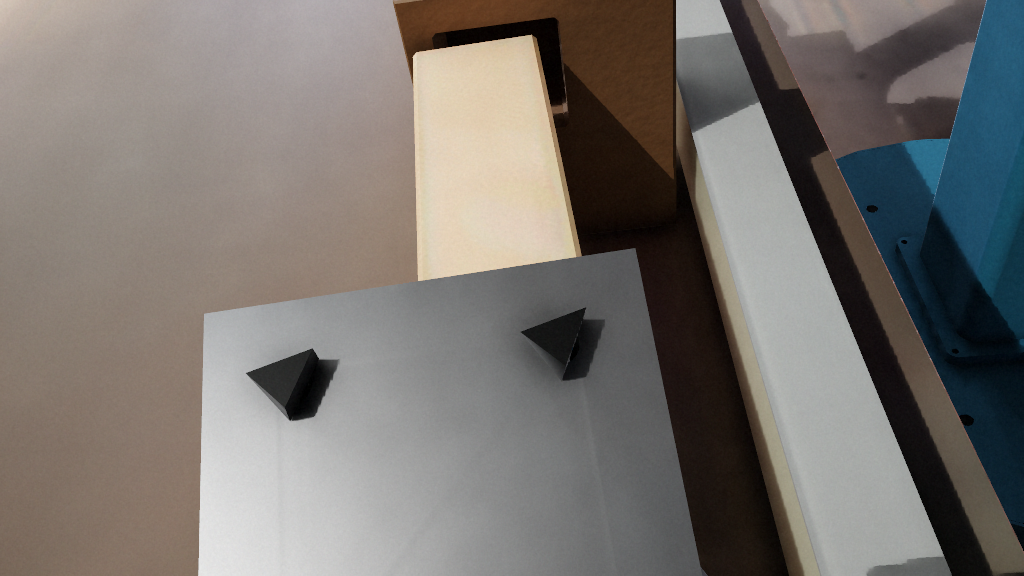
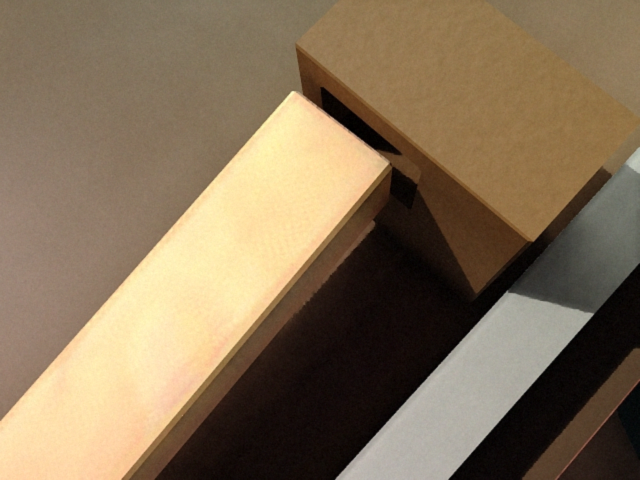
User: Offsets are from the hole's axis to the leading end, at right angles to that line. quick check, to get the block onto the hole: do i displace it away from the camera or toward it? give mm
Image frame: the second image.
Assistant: toward the camera, 3 mm

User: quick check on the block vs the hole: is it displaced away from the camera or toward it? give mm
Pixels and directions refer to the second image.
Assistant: away from the camera, 3 mm

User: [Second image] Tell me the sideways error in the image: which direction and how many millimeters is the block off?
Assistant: Left, 6 mm

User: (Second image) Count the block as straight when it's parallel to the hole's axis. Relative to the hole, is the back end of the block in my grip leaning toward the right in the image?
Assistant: Yes
